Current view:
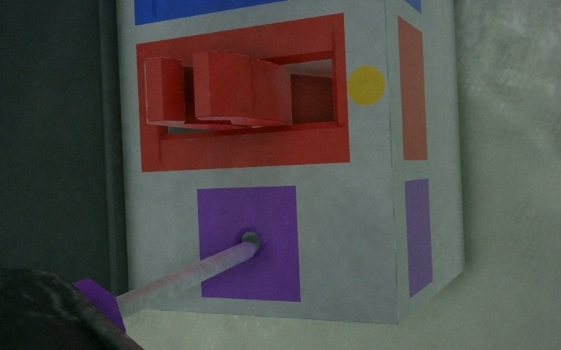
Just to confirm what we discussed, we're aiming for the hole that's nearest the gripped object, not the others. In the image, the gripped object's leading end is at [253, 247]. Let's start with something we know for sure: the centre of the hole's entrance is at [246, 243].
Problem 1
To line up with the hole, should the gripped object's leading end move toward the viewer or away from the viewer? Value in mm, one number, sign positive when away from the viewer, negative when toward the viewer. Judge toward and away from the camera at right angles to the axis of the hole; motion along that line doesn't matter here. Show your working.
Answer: Leading end at [253, 247], hole at [246, 243]
Gap along the axis ≈ 1.5 mm
Pushed straight in, it lands at [255, 246]
Its miss has a component of 7.7 px toward the viewer
Scale that way ≈ 2.91 px/mm
Offset = 7.7 / 2.91 = 2.6 mm
Answer: +2.6

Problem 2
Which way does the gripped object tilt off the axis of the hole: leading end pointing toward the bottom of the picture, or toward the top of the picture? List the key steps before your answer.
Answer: Leading end at [253, 247]
50 mm back along its center line: [152, 293]
If it were straight, that would be at [151, 273]
The difference has a component of 19.5 px toward the bottom of the picture
At about 4.37 px/mm, that's 19.5 / 4.37 = 4.5 mm
Its back end leans asin(4.5 / 50) = 5° that way, so its leading end points toward the top of the picture
Answer: up
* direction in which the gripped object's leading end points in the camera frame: [0.43, -0.12, 0.90]
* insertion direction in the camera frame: [0.43, -0.02, 0.90]
